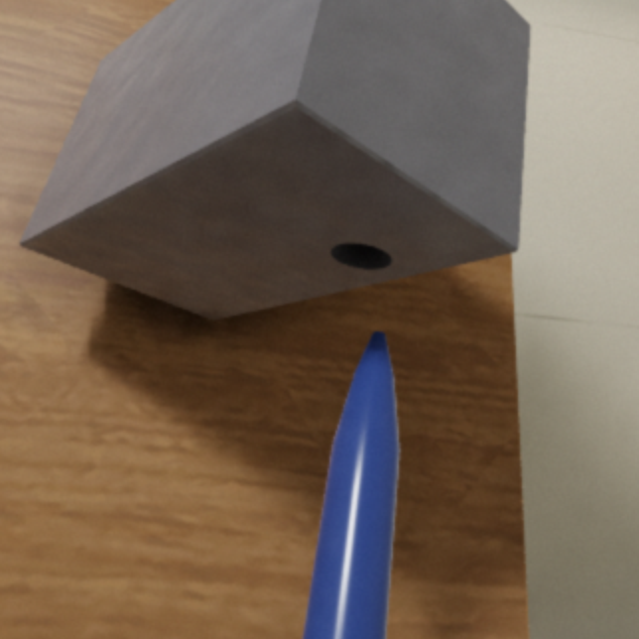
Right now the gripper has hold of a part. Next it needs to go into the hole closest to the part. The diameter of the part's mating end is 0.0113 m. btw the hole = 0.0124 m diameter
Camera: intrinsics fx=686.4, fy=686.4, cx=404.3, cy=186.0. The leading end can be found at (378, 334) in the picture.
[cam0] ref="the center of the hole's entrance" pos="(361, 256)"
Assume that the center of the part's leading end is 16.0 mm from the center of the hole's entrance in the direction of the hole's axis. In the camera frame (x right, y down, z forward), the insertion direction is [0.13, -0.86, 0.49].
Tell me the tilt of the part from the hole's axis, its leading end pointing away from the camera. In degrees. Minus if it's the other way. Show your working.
If it were straight, the part would be seen about 73° from end-on
It's seen about 62° from end-on
Its tail end leans 73 - 62 = 11° towards the camera, so its leading end points away from the camera
Answer: 11
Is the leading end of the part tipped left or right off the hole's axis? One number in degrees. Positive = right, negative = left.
-2
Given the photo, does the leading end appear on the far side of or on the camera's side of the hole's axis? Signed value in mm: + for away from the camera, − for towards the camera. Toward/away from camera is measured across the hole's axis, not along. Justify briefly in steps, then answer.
Leading end at (378, 334), hole at (361, 256)
Gap along the axis ≈ 16.0 mm
Pushed straight in, it lands at (391, 255)
Its miss has a component of 6.3 px towards the camera
Scale that way ≈ 2.0 px/mm
Offset = 6.3 / 2.0 = 3.2 mm
Answer: -3.2
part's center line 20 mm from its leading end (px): (366, 443)
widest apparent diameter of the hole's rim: 63 px
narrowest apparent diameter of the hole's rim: 24 px
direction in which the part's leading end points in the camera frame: [0.08, -0.76, 0.65]
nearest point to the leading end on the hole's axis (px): (347, 334)
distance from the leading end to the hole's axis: 6.5 mm
